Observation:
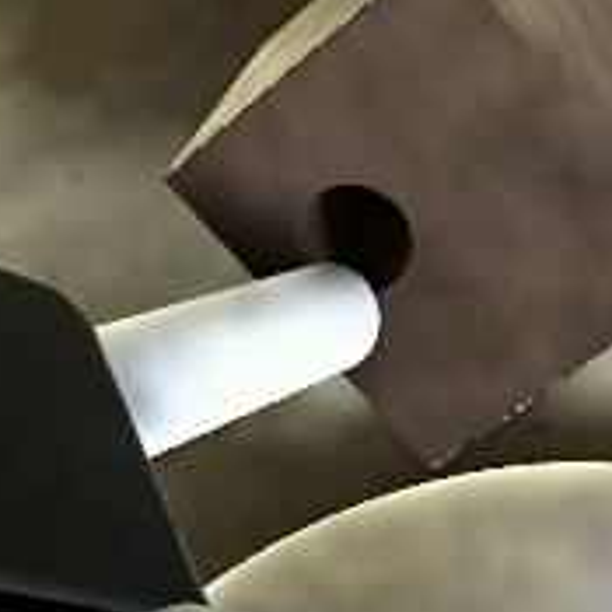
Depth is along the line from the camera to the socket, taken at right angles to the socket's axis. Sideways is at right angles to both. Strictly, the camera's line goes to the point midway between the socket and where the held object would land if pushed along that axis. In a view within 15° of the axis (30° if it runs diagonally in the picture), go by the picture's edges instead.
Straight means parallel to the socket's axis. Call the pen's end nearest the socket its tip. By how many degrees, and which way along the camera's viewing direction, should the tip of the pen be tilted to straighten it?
12.8° toward the camera
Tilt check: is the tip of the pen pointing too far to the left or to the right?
right
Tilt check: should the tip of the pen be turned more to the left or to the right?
left
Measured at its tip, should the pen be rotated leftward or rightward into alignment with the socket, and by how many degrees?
Leftward, 14.4°
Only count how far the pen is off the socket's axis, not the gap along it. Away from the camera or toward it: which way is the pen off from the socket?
away
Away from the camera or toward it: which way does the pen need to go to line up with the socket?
toward
